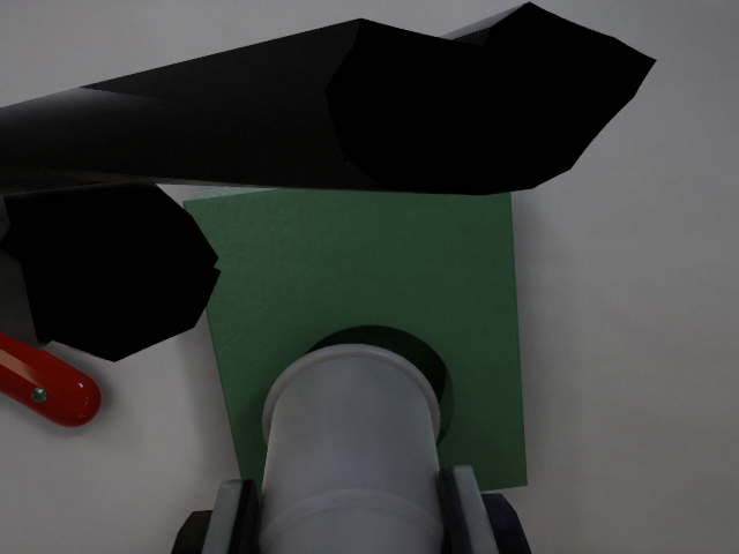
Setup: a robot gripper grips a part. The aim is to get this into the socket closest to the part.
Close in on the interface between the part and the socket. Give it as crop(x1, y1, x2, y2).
crop(170, 184, 540, 554)
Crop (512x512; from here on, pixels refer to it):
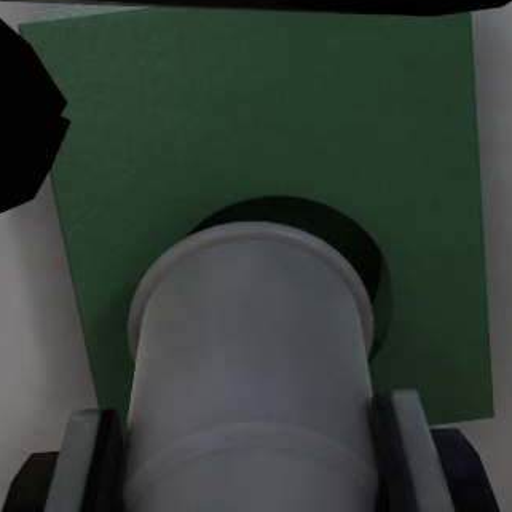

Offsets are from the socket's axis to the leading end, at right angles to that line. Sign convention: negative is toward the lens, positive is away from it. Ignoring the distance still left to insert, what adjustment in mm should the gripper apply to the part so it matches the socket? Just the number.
4.3

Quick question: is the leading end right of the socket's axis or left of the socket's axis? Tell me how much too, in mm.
5.4 mm left

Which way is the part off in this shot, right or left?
It's off to the left.

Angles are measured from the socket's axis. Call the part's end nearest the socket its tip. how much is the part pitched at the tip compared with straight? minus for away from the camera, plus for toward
+5°

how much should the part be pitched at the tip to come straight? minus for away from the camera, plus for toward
-5°
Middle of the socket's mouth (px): (277,305)
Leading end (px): (251,324)
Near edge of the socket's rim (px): (273,195)
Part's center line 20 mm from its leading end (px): (252,392)
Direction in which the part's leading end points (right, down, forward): [-0.03, -0.36, 0.93]
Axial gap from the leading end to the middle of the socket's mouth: 15.3 mm
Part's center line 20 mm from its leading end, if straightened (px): (251,383)
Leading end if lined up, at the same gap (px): (280,343)
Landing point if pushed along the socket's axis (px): (251,288)
